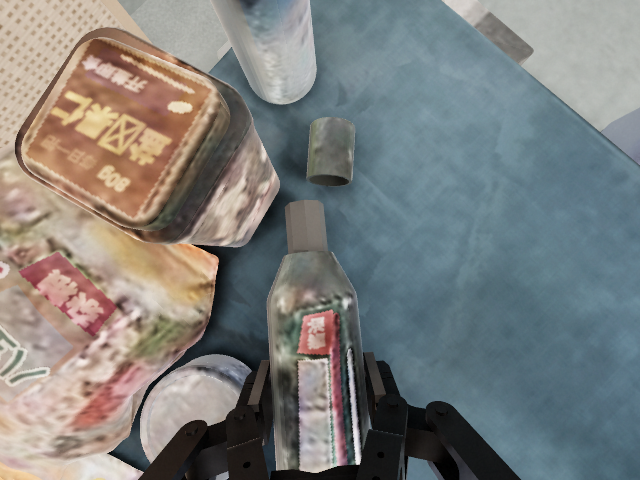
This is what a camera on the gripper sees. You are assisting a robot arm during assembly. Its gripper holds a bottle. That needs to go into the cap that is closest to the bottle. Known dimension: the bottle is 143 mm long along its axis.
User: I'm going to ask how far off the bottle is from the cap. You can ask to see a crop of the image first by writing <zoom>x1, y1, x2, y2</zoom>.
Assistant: <zoom>210, 160, 430, 380</zoom>
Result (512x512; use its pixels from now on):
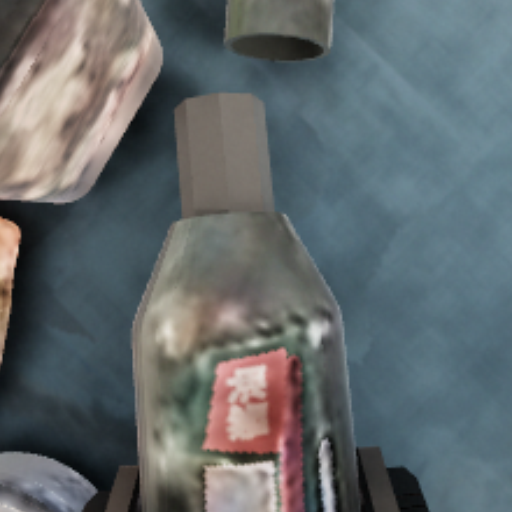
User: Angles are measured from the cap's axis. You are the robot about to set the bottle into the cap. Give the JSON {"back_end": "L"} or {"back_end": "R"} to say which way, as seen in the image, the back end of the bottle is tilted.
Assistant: {"back_end": "R"}
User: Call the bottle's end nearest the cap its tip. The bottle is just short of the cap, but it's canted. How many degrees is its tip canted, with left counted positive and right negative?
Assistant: +9°
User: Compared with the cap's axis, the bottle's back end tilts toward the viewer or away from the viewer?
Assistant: Toward
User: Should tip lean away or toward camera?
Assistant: toward
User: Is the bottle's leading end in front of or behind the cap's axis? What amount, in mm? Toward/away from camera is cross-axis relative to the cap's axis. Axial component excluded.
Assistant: Unclear from this view: somewhere between 6.0 mm in front and 4.0 mm behind. A closer look or another angle would help.
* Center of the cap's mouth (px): [277, 48]
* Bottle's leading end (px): [219, 105]
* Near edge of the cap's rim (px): [280, 35]
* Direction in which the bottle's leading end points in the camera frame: [-0.09, -0.98, 0.16]
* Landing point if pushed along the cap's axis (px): [223, 41]
